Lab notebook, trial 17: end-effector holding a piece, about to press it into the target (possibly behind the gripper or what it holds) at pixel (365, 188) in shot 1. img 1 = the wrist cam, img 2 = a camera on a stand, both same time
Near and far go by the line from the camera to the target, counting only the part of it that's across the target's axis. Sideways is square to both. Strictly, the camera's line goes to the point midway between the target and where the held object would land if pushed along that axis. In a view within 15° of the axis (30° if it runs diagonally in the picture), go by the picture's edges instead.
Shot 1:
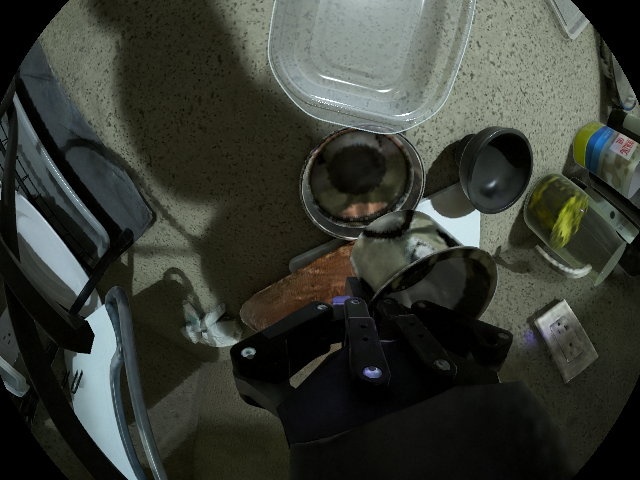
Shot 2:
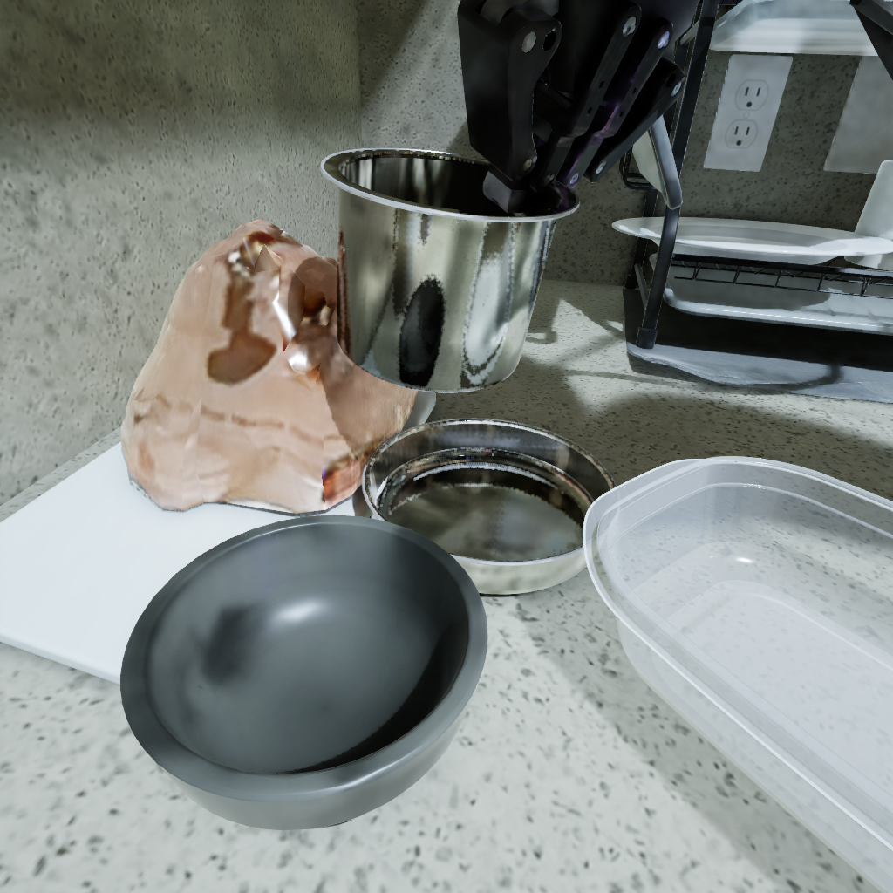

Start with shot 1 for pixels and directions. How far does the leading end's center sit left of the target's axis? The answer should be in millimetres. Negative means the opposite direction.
-1.2
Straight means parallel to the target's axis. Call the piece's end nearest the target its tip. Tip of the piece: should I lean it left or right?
Right.
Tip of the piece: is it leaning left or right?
Left.
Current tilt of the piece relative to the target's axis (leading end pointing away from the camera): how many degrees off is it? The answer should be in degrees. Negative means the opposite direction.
7
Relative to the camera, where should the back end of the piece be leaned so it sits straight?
Away from the camera
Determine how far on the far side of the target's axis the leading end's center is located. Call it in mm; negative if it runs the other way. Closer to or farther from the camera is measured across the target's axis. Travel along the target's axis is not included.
34.9
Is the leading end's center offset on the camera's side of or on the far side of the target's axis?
Far side
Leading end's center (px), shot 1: (397, 254)
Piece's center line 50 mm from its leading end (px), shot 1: (420, 291)
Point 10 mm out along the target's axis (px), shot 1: (367, 193)
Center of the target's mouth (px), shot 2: (490, 477)
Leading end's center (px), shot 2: (429, 346)
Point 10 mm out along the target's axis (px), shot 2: (491, 461)
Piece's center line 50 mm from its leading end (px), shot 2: (444, 240)
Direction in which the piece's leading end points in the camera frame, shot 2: [-0.15, 0.79, 0.60]
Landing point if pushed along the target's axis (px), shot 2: (425, 468)
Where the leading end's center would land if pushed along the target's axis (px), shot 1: (378, 213)
